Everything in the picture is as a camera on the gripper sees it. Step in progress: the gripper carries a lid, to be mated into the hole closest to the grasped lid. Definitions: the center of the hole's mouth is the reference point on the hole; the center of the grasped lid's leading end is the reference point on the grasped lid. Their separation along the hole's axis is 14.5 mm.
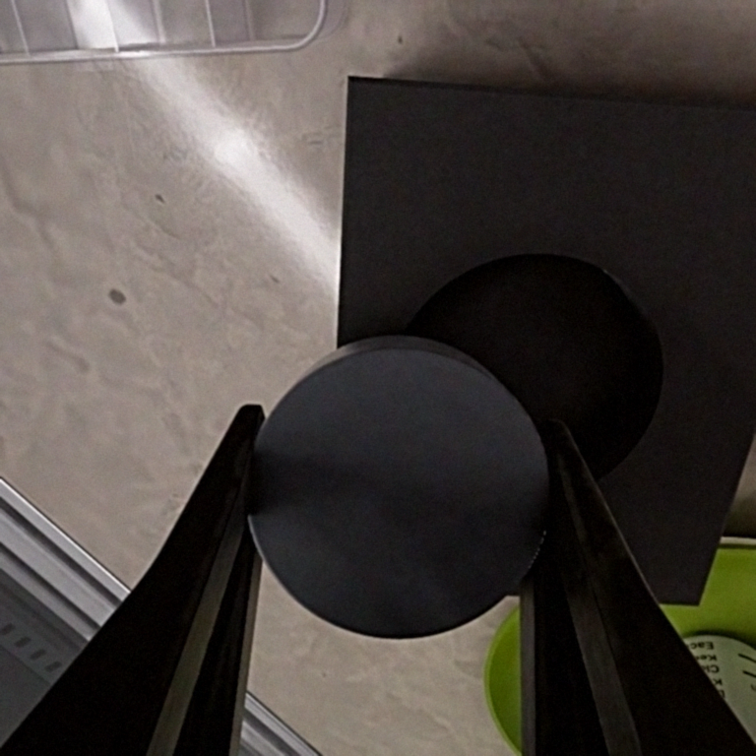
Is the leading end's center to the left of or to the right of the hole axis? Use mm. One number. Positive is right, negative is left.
-28.0
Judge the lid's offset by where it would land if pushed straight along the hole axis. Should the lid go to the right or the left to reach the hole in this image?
The right
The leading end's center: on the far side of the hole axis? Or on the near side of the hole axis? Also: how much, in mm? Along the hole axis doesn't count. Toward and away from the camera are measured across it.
far side, 1.4 mm
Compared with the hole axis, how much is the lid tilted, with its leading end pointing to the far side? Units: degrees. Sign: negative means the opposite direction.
12
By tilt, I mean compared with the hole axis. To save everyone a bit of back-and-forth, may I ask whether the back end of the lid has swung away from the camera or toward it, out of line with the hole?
Toward
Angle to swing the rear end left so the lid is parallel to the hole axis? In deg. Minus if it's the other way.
3
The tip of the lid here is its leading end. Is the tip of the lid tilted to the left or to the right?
The tip is tilted to the left.
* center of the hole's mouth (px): (525, 389)
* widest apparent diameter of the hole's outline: 277 px
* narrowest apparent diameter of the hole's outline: 245 px
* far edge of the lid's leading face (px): (433, 583)
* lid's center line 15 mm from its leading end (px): (397, 493)
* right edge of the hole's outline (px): (662, 352)
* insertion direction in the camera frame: [0.00, -0.37, 0.93]
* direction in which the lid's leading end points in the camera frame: [0.02, -0.16, 0.99]
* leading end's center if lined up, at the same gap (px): (542, 420)
